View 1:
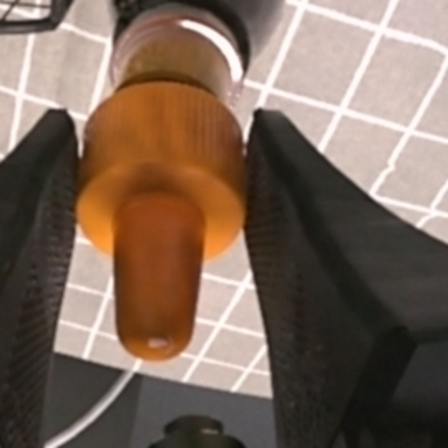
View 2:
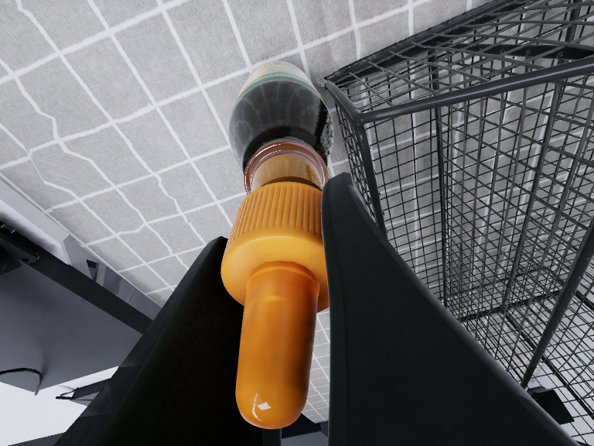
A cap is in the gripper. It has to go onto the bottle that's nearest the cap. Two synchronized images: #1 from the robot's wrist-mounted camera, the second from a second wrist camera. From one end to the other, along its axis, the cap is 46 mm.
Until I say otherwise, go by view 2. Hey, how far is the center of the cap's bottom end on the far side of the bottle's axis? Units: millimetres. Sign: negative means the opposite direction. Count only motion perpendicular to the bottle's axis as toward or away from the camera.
0.4
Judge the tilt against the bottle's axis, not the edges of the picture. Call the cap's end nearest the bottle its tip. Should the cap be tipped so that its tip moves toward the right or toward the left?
Its tip should move toward the left.
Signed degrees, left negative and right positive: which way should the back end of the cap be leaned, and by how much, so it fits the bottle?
+7°
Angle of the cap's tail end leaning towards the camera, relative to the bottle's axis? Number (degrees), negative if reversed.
1
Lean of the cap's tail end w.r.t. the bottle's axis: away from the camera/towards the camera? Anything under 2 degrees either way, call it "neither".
neither
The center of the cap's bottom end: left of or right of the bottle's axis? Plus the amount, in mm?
left, 0.4 mm
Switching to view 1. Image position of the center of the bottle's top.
(165, 122)
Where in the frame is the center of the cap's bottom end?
(163, 146)
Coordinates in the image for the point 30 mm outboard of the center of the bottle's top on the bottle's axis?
(142, 224)
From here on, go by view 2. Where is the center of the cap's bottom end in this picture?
(289, 229)
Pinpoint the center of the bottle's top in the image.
(289, 211)
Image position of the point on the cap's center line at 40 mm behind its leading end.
(273, 380)
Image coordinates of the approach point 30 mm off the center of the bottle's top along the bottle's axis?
(296, 289)
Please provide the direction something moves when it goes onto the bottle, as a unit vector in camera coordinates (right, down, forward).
[-0.08, -0.61, 0.79]
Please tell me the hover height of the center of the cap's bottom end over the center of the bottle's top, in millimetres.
8.2 mm
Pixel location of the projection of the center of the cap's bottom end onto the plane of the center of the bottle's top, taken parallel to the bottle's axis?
(288, 213)
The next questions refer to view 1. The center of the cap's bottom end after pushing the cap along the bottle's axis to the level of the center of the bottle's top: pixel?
(168, 121)
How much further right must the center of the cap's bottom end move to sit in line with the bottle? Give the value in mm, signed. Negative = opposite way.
-0.5
